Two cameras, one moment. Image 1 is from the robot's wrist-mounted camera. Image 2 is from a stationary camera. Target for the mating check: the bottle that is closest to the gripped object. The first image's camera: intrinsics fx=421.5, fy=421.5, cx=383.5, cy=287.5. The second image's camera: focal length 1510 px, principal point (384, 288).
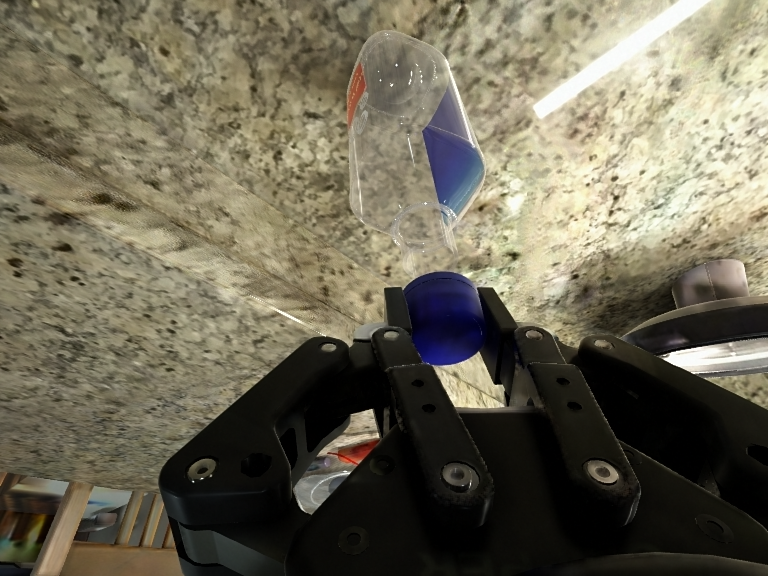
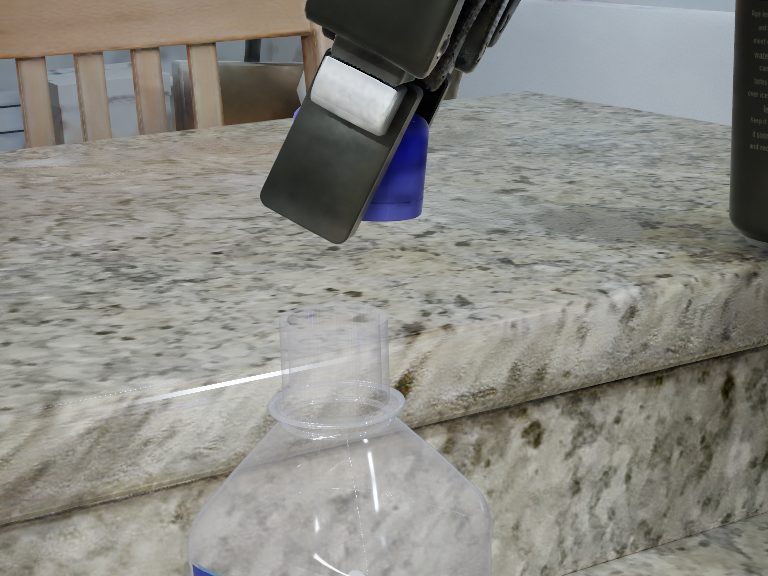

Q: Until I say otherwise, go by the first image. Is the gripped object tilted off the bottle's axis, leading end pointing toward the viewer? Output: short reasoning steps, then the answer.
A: Leading end at (438, 300)
20 mm back along its center line: (445, 339)
If it were straight, that would be at (446, 343)
The difference has a component of 3.6 px toward the viewer
At about 1.43 px/mm, that's 3.6 / 1.43 = 2.5 mm
Its rear end leans asin(2.5 / 20) = 7° that way, so its leading end points away from the viewer
Answer: No
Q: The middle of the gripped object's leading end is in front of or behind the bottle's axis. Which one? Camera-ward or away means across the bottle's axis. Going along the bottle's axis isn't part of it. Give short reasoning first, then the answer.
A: The first image: leading end at (438, 300), bottle at (430, 261)
The second image: leading end at (353, 206), bottle at (333, 318)
Let g be the gap along the axis, d the offset away from the first image's camera, and s the offset to the right in the first image
s ≈ 0.2 mm
In the first image it looks 15.8 mm out along the axis: 0.74 g + 0.67 d = 15.8
In the second image it looks 5.5 mm across the axis (right is positive): -1.0 d - 0.02 s = 5.5
Solving: g = 26.3 mm, d = -5.5 mm
Answer: In front
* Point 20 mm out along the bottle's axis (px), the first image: (437, 296)
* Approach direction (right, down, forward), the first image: [-0.07, -0.77, 0.63]
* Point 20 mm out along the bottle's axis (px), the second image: (330, 233)
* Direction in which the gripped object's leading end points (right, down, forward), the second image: [-0.10, 0.96, 0.24]
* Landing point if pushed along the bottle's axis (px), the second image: (357, 317)
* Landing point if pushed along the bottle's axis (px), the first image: (429, 252)
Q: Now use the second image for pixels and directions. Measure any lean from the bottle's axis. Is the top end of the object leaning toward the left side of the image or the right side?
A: Right side
